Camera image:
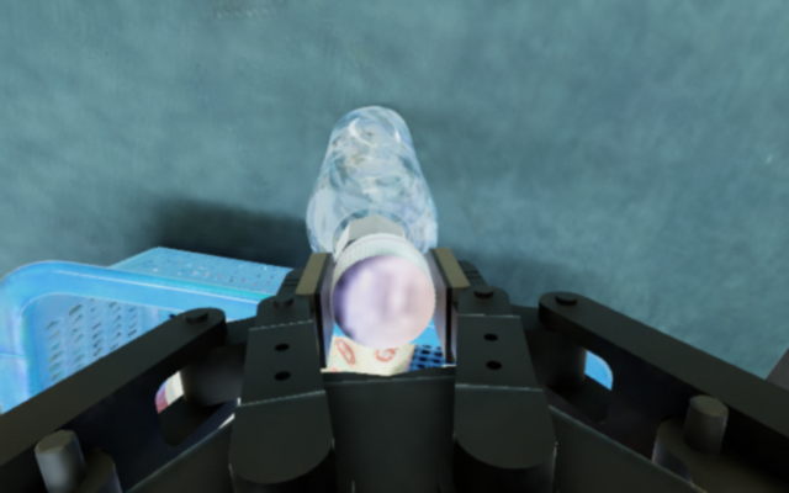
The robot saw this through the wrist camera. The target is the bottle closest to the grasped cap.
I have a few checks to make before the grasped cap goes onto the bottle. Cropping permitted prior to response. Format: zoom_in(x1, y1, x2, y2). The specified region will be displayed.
zoom_in(300, 210, 480, 390)
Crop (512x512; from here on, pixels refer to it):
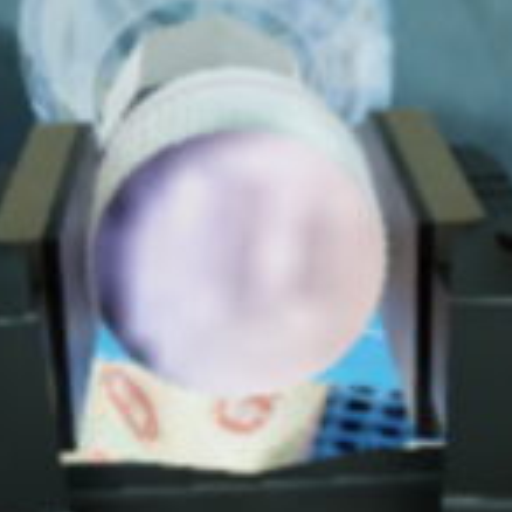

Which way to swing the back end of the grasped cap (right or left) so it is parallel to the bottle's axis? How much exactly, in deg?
0 deg

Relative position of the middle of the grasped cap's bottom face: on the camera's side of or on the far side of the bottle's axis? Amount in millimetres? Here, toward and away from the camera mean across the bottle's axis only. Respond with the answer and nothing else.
Far side, 1.8 mm

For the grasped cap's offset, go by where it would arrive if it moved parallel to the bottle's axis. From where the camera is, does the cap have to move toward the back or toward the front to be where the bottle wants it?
front

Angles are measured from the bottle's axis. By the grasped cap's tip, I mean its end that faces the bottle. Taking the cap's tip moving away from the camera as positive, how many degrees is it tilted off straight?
9°

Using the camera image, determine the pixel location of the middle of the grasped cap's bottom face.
(234, 198)

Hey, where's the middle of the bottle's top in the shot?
(209, 170)

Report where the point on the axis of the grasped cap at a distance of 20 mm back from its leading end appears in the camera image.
(238, 269)

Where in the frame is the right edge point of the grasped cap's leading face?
(370, 194)

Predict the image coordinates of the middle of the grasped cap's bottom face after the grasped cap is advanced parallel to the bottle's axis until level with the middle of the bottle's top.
(233, 182)

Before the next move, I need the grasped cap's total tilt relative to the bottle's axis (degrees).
9 deg
